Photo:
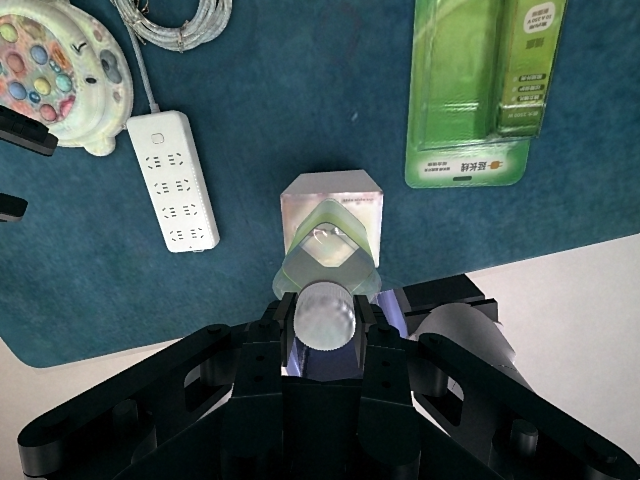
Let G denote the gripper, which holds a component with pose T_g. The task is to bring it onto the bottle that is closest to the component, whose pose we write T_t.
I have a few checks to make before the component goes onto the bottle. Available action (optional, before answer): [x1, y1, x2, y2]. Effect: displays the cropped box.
[260, 250, 370, 360]
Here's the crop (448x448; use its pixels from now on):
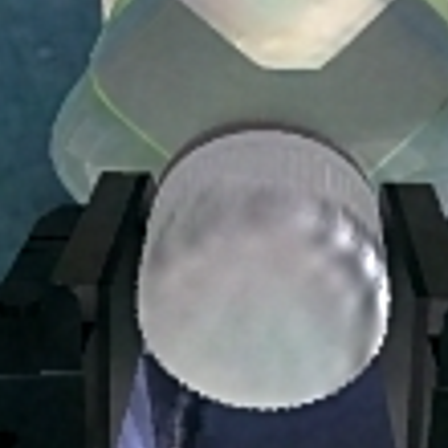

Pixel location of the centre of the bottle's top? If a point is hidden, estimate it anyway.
x=263, y=222

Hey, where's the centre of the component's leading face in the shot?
x=265, y=230

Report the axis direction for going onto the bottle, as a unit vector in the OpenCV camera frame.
[0.06, -0.34, 0.94]

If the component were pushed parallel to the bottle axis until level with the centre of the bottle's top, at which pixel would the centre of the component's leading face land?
x=266, y=219

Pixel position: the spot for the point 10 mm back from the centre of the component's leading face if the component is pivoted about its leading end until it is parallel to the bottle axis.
x=261, y=274

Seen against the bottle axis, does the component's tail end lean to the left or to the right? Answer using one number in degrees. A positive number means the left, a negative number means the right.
-1
